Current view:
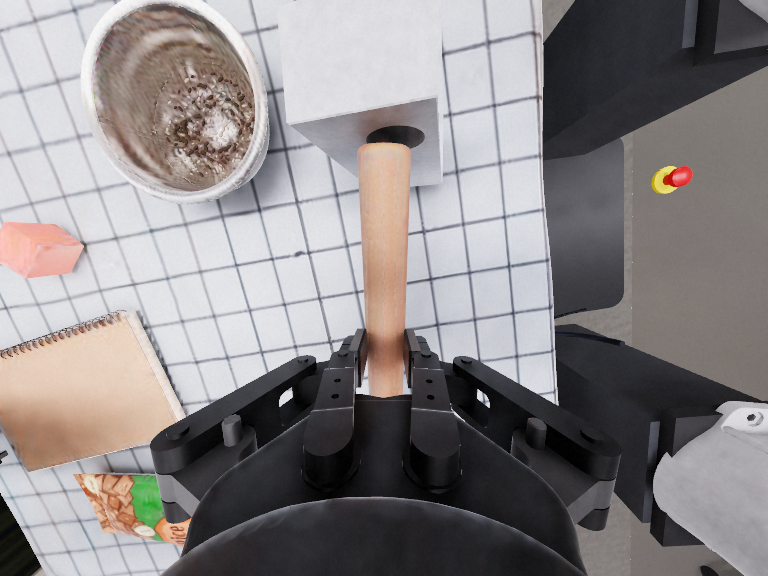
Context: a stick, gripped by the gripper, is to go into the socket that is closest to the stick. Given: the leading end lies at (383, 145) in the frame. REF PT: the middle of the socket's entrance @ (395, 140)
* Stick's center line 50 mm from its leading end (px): (384, 244)
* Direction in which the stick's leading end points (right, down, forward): [-0.01, -0.92, -0.39]
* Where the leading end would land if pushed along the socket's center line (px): (383, 135)

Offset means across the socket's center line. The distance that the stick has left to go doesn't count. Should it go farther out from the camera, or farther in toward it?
Farther out from the camera, 5 mm.

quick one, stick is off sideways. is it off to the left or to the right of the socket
to the left

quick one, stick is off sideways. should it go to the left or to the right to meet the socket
to the right

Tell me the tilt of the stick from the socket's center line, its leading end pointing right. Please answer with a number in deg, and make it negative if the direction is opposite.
1

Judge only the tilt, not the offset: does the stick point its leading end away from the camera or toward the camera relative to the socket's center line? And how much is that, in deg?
Toward, 13°

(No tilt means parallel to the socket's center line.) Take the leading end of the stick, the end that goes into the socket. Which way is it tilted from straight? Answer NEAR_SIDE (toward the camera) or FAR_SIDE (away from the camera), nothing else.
NEAR_SIDE
